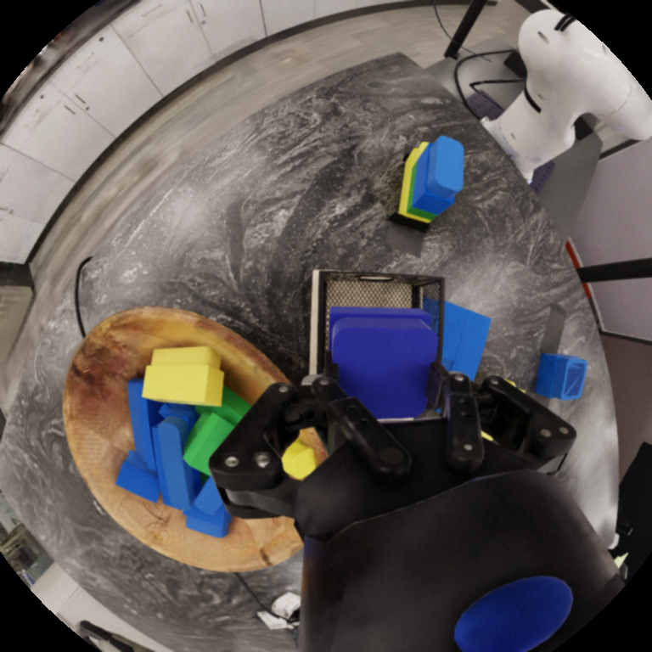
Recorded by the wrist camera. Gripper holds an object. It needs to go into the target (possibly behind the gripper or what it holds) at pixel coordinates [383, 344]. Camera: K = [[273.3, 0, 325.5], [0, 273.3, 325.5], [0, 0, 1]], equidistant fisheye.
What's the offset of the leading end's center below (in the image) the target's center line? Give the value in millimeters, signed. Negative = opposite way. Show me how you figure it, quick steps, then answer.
Leading end at [374, 351], target at [383, 344]
Gap along the axis ≈ 13.8 mm
Pushed straight in, it lands at [370, 348]
Its miss has a component of 4.0 px down in the image
Scale that way ≈ 1.32 px/mm
Offset = 4.0 / 1.32 = 3.0 mm
Answer: 3.0

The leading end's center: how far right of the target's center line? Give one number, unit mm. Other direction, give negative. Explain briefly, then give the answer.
Leading end at [374, 351], target at [383, 344]
Gap along the axis ≈ 13.8 mm
Pushed straight in, it lands at [370, 348]
Its miss has a component of 13.2 px left
Scale that way ≈ 1.29 px/mm
Offset = 13.2 / 1.29 = 10.2 mm
Answer: -10.2

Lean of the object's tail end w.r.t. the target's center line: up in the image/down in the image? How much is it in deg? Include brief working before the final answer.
Leading end at [374, 351]
30 mm back along its center line: [381, 371]
If it were straight, that would be at [384, 358]
The difference has a component of 12.7 px down in the image
At about 1.64 px/mm, that's 12.7 / 1.64 = 7.7 mm
Its tail end leans asin(7.7 / 30) = 15° that way, so its leading end points up in the image
Answer: Down, 15 degrees

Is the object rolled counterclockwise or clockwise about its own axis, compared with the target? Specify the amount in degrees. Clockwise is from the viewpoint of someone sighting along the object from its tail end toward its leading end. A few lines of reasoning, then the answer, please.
Across its leading end, its midline runs from [328, 351] to [417, 351]
Matched to the target, that would run from [328, 350] to [416, 352]
So it's rolled about 1° counterclockwise
Answer: Counterclockwise, 1 degree

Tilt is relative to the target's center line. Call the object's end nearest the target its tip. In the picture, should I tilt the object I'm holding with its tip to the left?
Yes

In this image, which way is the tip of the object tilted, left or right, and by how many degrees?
Right, 2 degrees

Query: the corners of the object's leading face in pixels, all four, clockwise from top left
[329, 306], [422, 308], [411, 389], [327, 390]

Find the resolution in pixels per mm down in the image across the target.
1.3

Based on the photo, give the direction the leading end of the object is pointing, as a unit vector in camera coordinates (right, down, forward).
[0.01, -0.31, 0.95]

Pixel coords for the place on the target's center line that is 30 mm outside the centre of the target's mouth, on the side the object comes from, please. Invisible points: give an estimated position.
[394, 350]

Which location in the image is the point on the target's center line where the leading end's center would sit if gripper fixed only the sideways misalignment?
[388, 347]
